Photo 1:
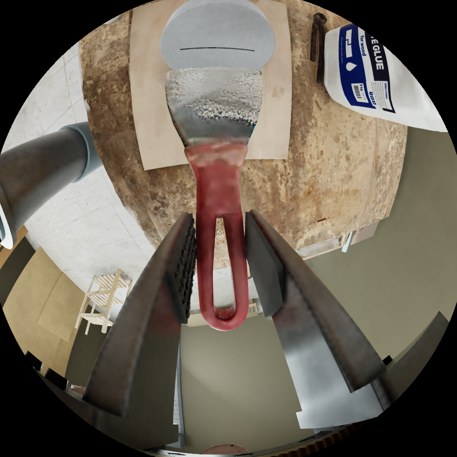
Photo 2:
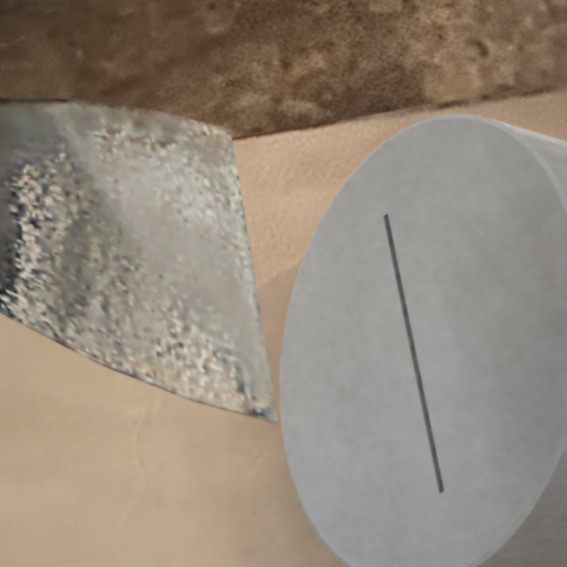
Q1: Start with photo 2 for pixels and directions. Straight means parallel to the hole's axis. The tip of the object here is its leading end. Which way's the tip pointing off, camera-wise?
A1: Away from the camera.
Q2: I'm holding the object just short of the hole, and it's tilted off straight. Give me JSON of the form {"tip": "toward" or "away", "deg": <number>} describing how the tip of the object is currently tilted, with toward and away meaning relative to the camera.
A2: {"tip": "away", "deg": 3}
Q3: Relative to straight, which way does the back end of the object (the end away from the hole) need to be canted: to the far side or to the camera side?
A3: Far side
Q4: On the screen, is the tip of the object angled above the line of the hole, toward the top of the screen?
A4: No
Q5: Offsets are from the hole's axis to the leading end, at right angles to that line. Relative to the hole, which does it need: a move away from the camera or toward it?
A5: away
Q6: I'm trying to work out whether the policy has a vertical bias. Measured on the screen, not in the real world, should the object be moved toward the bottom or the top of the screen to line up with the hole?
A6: Bottom
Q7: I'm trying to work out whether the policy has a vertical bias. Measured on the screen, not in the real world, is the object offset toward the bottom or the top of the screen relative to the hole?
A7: Top
